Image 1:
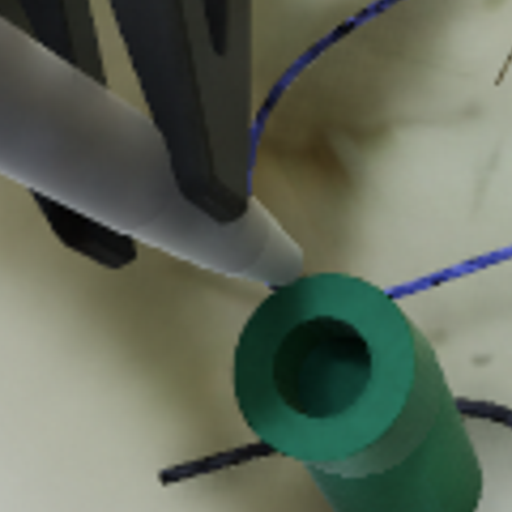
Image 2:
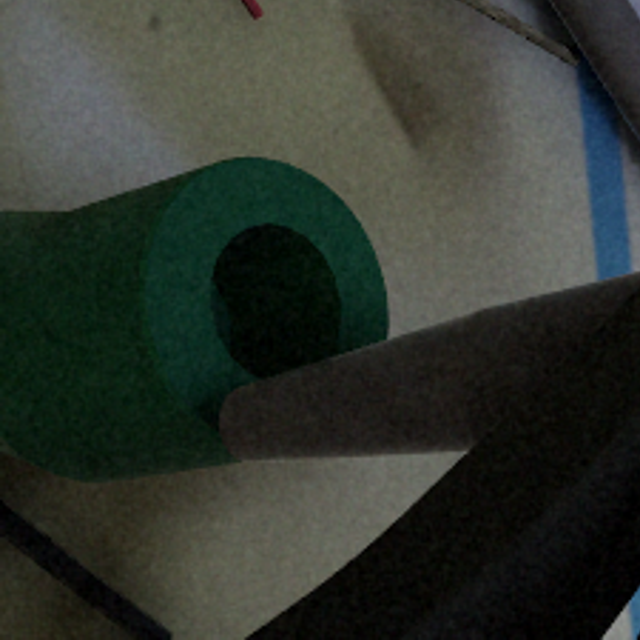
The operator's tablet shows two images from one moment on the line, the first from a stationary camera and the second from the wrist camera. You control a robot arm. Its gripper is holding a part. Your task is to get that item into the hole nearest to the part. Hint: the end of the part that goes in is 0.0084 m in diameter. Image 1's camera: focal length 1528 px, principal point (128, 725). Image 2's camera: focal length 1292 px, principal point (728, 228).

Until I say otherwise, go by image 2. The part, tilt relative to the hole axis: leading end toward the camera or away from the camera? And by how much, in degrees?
toward, 3°
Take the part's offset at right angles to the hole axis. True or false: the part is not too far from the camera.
True
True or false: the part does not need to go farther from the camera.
False
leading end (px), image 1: (282, 263)
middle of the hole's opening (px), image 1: (321, 367)
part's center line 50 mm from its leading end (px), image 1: (159, 191)
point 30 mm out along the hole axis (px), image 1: (268, 330)
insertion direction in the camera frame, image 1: [0.34, -0.07, 0.94]
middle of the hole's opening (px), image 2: (278, 302)
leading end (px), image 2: (246, 424)
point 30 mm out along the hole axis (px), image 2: (544, 239)
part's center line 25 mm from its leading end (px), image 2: (501, 378)
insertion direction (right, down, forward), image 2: [-0.85, 0.19, 0.50]
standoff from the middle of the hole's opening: 6.0 mm
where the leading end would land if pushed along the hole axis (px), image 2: (197, 433)
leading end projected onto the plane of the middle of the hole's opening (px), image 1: (293, 272)
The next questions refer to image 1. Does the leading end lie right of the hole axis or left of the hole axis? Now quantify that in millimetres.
left, 4.2 mm
